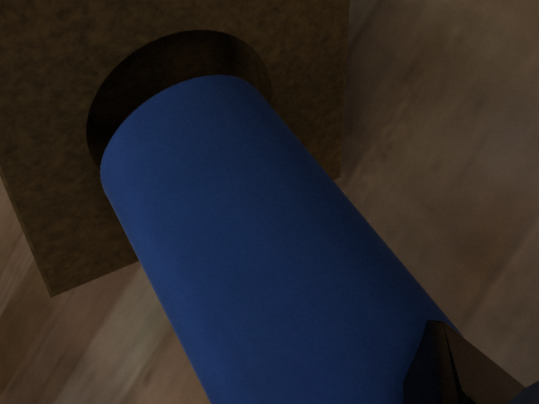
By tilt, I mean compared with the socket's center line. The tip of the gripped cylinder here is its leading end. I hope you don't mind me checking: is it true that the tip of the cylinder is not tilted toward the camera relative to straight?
No
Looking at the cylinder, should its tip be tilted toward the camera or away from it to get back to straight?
away
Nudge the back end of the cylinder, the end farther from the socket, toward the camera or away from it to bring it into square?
Toward the camera
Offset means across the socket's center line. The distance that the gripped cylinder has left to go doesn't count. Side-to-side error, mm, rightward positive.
-3 mm
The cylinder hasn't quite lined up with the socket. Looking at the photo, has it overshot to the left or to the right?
It has overshot to the left.
